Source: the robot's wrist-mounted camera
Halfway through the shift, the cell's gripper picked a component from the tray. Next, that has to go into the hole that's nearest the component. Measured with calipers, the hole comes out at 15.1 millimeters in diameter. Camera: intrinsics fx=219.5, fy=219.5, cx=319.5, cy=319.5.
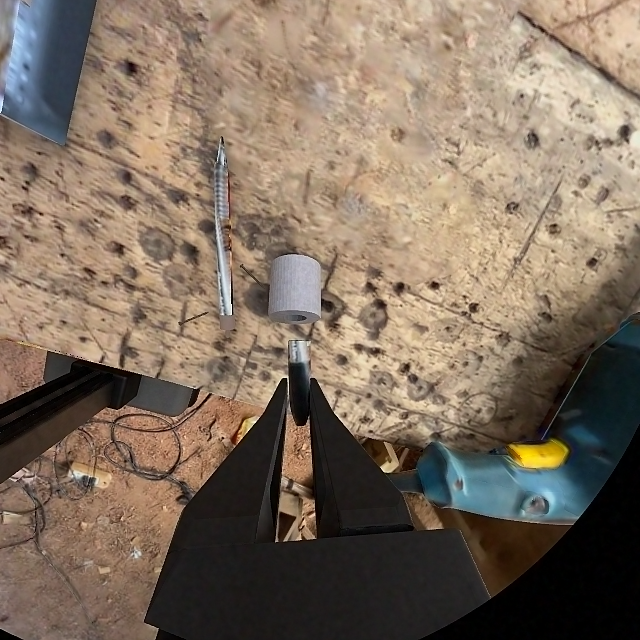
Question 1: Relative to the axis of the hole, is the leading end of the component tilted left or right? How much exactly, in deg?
left, 1°

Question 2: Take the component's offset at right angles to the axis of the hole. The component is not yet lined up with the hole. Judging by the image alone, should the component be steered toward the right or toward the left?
Toward the left

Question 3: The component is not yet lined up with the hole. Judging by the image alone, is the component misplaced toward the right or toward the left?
Toward the right

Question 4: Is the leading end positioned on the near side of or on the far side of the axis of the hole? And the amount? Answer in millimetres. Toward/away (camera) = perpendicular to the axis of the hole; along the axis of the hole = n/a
Hard to tell from this view: somewhere between 10.0 mm to the near side and 0.0 mm. A closer look or another angle would help.

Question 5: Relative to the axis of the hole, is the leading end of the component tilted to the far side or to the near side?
near side

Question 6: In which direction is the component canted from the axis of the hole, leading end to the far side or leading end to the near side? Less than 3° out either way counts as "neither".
near side

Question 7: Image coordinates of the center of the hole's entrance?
[294, 318]

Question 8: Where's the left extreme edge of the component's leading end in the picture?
[288, 340]

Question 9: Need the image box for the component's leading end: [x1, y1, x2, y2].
[288, 340, 311, 340]

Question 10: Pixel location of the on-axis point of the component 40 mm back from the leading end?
[299, 409]

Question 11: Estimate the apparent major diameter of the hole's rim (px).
24 px

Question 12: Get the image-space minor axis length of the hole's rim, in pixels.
6 px

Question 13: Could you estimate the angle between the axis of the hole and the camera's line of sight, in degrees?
74°

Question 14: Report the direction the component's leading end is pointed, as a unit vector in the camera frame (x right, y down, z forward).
[0.00, -1.00, 0.07]

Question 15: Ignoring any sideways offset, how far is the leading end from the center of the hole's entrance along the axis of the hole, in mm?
14.6 mm

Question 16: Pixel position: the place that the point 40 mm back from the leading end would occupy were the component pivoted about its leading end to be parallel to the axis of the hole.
[298, 412]

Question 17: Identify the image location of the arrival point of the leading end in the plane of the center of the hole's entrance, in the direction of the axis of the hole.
[300, 316]

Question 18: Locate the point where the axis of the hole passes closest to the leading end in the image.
[294, 341]
